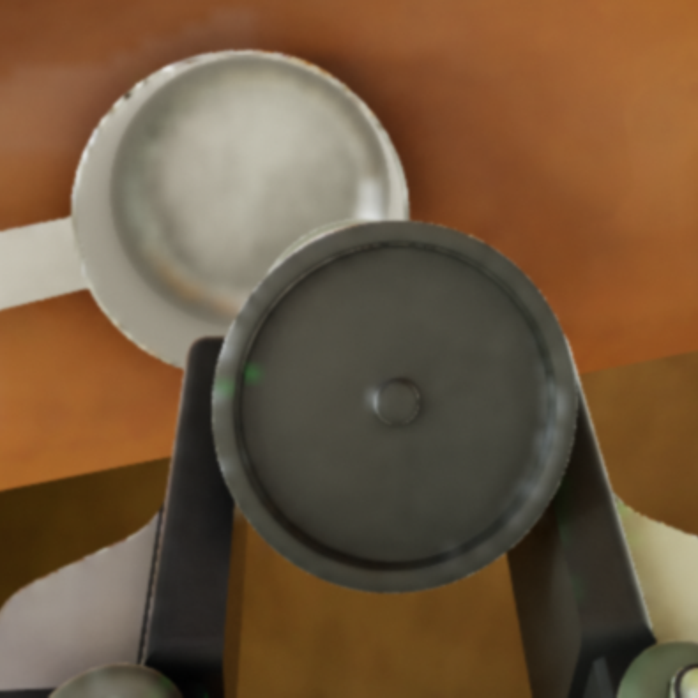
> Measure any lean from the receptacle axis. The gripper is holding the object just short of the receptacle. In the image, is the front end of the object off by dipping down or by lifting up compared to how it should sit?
down
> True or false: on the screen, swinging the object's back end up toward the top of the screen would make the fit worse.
True
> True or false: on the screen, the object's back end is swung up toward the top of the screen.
True
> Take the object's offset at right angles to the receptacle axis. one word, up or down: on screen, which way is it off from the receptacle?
down
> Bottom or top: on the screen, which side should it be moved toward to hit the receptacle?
top
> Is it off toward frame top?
No
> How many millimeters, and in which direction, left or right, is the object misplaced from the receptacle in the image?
19 mm, right
